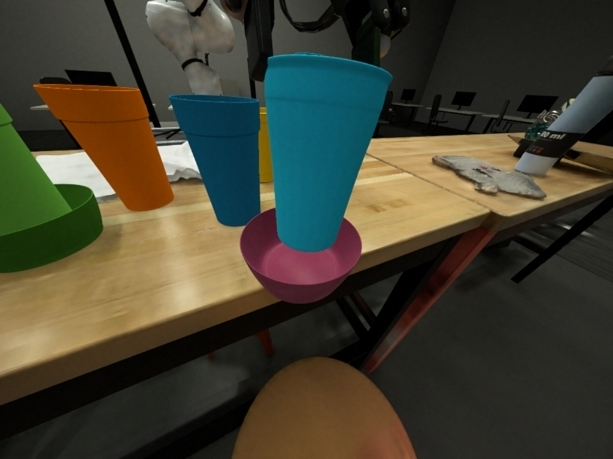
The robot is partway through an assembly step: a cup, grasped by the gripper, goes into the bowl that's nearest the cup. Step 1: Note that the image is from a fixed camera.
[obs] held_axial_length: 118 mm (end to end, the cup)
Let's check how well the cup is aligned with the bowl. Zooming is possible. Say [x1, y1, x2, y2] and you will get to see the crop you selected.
[110, 10, 490, 390]
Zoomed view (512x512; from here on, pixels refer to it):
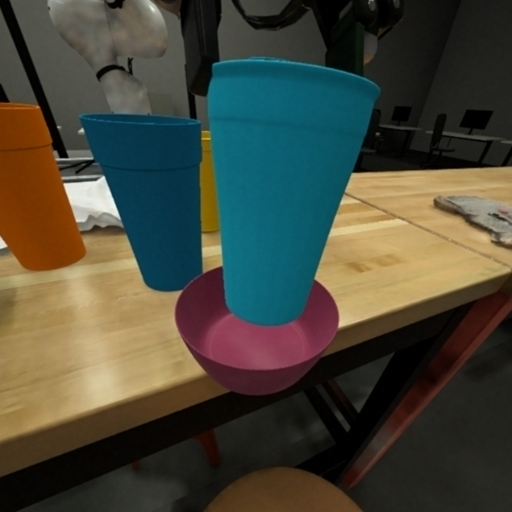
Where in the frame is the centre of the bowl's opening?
[258, 302]
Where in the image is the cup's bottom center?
[264, 303]
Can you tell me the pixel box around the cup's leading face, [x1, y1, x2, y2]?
[226, 284, 302, 328]
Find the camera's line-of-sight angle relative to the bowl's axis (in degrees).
50°
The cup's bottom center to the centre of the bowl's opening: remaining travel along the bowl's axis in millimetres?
8.1 mm
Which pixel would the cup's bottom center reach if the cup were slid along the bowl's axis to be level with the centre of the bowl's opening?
[264, 312]
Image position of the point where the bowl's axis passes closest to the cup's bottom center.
[259, 294]
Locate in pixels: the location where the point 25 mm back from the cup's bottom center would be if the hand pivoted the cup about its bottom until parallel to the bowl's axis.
[267, 273]
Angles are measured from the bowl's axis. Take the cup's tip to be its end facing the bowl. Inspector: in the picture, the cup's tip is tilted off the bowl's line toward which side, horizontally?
Left
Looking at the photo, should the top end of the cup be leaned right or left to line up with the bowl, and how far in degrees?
Left, 2°
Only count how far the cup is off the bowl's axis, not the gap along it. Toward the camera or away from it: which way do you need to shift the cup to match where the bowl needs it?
Away
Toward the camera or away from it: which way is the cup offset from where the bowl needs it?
Toward
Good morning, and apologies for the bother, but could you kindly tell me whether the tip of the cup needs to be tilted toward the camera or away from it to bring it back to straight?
Away
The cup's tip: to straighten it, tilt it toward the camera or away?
Away, by 6°.
